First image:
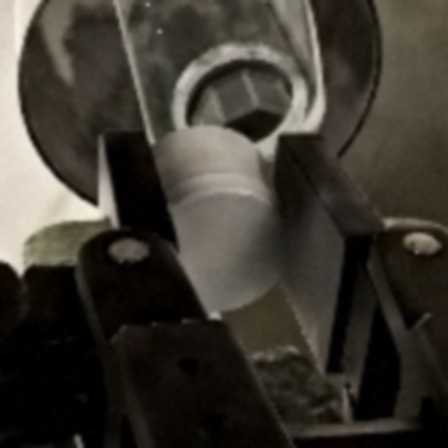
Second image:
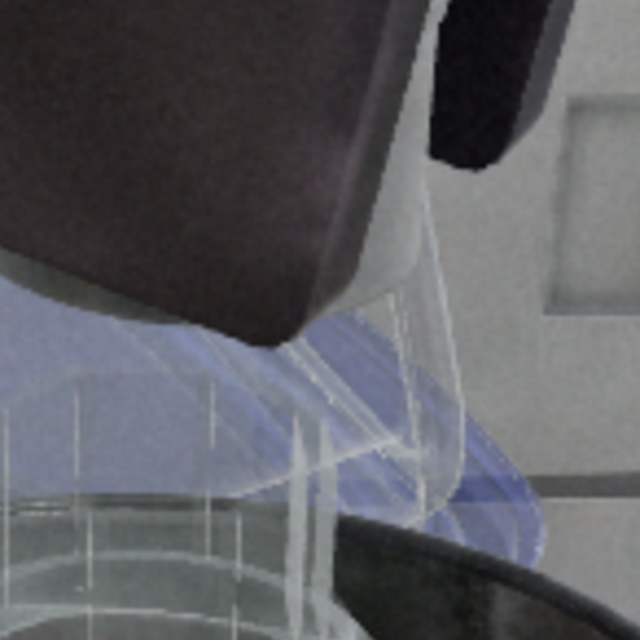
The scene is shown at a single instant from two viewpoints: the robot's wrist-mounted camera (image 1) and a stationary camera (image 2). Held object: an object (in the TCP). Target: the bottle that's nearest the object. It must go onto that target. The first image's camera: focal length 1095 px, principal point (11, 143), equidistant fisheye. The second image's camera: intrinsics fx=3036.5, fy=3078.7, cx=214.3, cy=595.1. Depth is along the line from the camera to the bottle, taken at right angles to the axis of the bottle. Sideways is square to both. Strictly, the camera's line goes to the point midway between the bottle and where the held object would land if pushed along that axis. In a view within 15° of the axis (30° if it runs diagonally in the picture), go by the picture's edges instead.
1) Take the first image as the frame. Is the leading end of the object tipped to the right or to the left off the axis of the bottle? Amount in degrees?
0°

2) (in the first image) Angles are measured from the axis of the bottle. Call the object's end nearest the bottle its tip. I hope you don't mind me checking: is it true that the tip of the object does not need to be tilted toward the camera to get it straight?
No

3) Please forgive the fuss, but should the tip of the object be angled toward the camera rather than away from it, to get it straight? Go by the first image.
Yes
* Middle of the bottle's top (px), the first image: (256, 147)
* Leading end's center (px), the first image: (198, 185)
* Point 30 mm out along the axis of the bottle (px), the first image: (299, 262)
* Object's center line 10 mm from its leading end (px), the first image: (208, 221)
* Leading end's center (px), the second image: (188, 234)
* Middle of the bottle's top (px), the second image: (155, 438)
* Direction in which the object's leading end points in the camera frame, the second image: [-0.07, 0.87, 0.49]
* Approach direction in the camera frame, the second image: [-0.04, 0.87, 0.49]
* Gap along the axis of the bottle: 5.8 mm
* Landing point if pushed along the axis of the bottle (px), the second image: (184, 341)
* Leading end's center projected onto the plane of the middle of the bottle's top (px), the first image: (192, 164)
